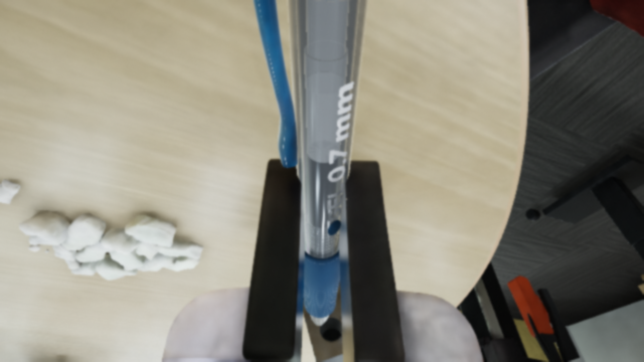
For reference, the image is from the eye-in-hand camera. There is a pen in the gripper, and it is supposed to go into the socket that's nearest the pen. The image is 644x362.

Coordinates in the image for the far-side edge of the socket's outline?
[329, 317]

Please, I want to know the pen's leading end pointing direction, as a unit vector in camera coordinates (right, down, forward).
[-0.01, 0.66, 0.75]

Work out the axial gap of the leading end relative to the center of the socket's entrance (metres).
0.0124 m

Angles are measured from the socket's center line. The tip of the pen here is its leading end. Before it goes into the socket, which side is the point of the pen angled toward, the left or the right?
It's angled toward the left.

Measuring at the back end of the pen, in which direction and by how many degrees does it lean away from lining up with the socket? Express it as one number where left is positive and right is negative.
-3°

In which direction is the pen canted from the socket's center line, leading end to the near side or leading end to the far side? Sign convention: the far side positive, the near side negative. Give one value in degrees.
1

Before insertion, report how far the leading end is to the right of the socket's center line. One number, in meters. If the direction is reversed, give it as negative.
-0.0042

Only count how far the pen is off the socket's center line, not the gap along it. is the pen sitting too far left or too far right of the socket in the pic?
too far left
